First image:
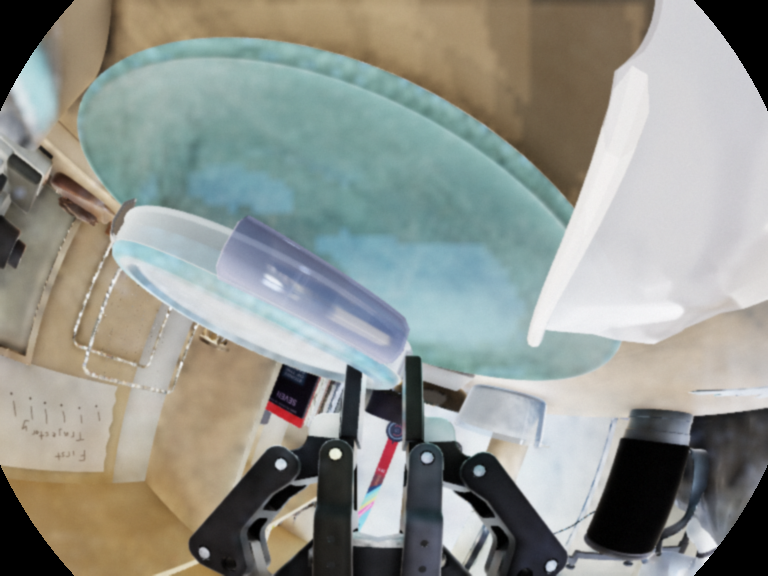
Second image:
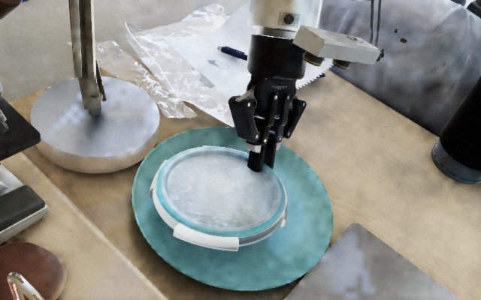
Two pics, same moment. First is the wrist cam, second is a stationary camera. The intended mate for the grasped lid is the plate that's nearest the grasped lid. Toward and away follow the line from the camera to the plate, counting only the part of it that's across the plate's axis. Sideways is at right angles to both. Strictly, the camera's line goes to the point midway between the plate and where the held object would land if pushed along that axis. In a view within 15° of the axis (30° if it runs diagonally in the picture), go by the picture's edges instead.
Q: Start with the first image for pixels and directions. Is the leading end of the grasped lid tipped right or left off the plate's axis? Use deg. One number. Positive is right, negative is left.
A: -1

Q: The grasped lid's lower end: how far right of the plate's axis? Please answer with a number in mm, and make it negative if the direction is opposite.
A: -28.6

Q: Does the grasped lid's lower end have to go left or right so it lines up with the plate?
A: Right

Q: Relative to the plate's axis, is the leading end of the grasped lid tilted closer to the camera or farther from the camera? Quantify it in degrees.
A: Farther, 8°

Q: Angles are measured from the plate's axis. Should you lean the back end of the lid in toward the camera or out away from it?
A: away

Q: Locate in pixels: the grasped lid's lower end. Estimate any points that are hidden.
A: [259, 301]

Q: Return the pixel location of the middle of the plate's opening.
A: [318, 300]

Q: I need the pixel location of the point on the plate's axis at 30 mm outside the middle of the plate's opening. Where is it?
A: [295, 354]

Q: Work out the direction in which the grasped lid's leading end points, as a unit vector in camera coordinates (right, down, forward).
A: [0.28, -0.86, 0.42]

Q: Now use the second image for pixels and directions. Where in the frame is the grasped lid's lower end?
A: [219, 197]

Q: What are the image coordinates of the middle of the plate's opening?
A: [237, 196]

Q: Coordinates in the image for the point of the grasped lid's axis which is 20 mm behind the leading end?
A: [221, 186]

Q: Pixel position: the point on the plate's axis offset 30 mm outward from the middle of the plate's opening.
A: [241, 181]

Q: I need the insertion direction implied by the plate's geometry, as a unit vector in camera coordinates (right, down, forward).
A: [-0.20, 0.70, 0.69]

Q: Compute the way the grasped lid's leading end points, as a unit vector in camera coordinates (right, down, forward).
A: [-0.17, 0.79, 0.59]

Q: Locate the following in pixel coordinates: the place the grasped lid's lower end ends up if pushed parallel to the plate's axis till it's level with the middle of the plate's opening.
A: [217, 203]

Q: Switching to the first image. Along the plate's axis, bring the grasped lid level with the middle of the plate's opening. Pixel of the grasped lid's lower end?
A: [269, 280]

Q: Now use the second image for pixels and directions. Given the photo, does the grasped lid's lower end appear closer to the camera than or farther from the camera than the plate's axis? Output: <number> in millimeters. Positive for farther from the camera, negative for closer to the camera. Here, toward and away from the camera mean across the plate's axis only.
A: -21.4

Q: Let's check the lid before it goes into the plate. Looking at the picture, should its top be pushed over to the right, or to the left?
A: Right
